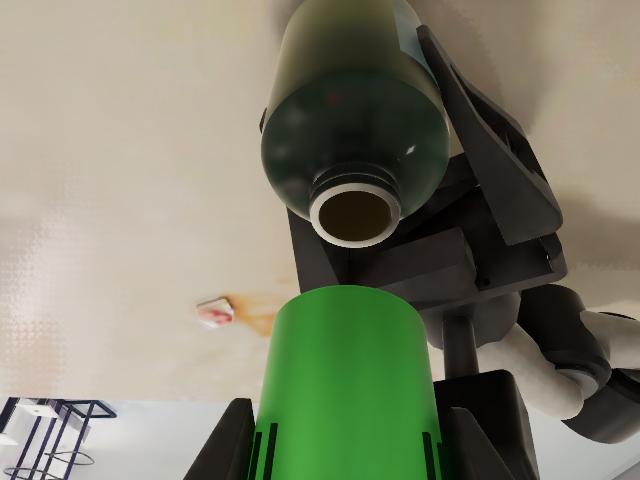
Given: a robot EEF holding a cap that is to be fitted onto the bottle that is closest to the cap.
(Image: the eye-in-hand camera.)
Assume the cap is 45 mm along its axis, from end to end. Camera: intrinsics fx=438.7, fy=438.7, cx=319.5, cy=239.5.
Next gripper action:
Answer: Tilt the cap's back end 6.0° away from the viewer, pivoting on its leading end. Shift the cap 2.0 mm to the right and 6.3 mm toward the viewer. Then push it straight on.

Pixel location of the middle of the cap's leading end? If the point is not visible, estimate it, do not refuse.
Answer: [347, 334]

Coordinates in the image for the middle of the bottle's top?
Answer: [354, 219]

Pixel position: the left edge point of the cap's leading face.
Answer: [273, 333]

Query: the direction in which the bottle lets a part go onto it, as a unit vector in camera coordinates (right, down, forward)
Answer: [0.04, -0.74, 0.67]

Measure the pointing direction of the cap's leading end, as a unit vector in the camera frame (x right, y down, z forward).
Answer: [0.06, -0.67, 0.74]

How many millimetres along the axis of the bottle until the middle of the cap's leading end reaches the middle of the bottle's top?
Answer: 32.8 mm

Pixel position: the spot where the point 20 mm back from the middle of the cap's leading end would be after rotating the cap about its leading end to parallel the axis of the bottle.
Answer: [347, 418]

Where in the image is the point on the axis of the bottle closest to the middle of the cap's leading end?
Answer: [356, 320]

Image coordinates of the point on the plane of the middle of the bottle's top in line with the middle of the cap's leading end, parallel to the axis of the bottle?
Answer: [348, 234]
